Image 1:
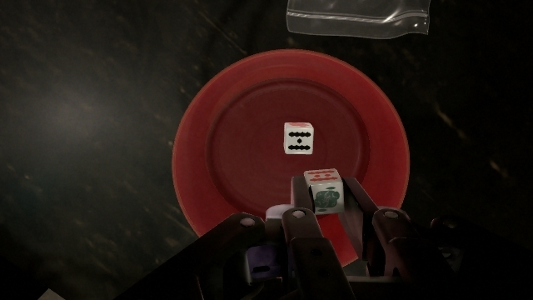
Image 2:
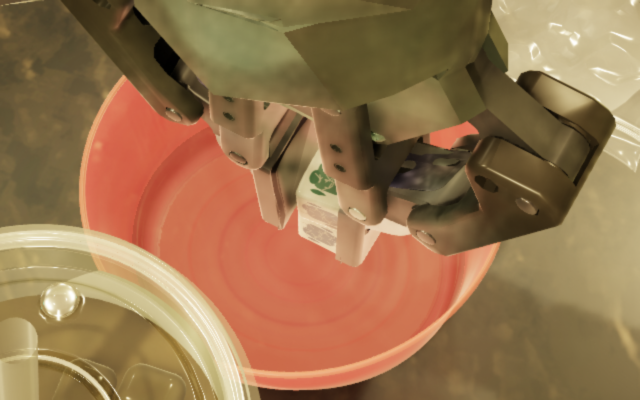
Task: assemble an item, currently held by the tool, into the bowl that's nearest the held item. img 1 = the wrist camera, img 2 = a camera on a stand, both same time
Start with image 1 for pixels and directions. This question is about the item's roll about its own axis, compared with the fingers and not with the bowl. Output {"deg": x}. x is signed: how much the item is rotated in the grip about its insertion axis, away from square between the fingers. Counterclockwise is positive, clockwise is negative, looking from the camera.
{"deg": 8}
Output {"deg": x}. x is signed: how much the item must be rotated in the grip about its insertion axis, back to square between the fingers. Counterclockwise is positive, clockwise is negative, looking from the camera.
{"deg": -8}
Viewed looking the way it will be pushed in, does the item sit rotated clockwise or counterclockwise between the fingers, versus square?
counterclockwise
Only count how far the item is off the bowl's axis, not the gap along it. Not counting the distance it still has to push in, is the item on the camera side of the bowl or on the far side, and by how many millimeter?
On the far side, 8 mm.
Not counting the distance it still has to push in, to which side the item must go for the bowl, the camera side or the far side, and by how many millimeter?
To the camera side, 8 mm.
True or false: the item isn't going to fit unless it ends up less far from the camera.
True
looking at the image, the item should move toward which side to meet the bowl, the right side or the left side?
the left side
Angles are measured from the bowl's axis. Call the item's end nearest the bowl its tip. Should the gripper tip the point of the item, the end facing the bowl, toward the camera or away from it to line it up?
Away from it
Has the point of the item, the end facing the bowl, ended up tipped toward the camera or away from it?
Toward the camera
